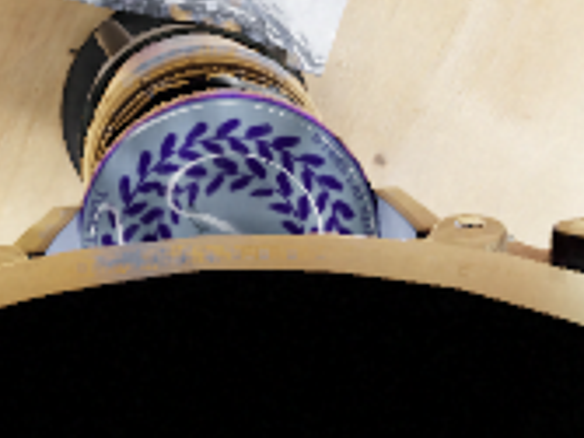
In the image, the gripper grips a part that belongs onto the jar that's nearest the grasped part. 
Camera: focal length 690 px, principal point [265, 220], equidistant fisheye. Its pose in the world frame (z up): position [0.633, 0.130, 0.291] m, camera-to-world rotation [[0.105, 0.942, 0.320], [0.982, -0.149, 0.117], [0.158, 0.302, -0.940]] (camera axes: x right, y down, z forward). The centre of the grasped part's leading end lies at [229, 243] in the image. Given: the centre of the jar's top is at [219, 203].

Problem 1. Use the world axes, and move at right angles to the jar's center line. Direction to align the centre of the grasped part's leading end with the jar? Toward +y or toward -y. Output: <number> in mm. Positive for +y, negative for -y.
-0.1
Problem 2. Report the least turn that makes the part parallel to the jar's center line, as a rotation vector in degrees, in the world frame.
[-4, 9, 0]
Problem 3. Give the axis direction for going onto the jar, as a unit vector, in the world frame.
[0.00, 0.00, -1.00]
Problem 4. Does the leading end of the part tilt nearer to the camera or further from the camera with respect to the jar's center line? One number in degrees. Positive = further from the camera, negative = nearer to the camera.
10
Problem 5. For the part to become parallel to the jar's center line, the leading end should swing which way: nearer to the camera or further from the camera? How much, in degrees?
nearer, 10°
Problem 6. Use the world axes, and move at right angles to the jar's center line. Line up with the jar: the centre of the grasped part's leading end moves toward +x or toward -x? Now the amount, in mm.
-x, 4.8 mm
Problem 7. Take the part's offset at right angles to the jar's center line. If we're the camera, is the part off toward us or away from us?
away from us
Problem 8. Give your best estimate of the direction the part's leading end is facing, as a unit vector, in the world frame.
[0.16, 0.07, -0.98]
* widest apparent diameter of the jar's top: 250 px
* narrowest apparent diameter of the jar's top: 236 px
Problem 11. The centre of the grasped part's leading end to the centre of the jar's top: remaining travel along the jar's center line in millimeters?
Hard to tell at this size: about 2 to 19 mm. A closer look would help.
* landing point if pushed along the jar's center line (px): [222, 221]
